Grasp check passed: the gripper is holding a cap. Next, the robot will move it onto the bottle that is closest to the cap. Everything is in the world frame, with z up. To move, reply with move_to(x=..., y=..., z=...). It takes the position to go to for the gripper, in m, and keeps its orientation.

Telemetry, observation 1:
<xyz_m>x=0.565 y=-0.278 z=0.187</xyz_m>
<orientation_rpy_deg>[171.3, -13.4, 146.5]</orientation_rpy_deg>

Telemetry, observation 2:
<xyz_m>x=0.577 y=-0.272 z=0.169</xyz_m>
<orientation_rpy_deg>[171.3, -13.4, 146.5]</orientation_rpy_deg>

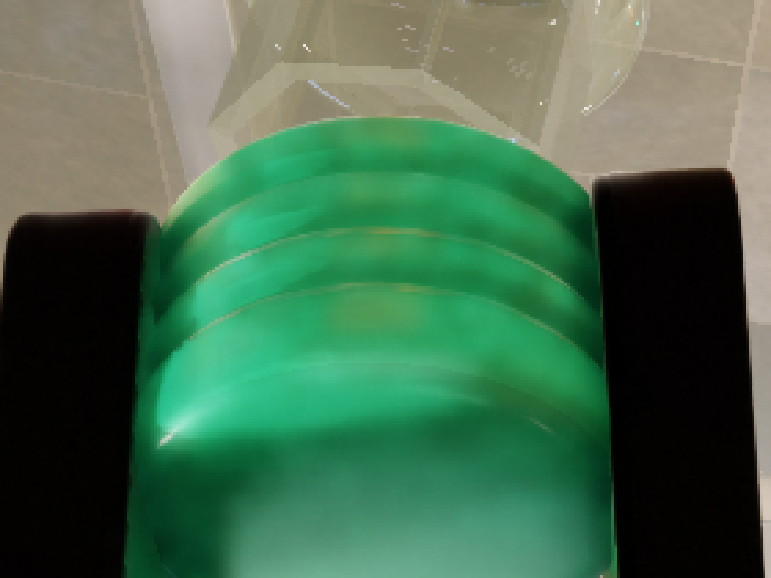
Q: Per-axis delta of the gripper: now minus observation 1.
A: x=0.012 y=0.006 z=-0.018

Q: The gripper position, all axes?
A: x=0.577 y=-0.272 z=0.169
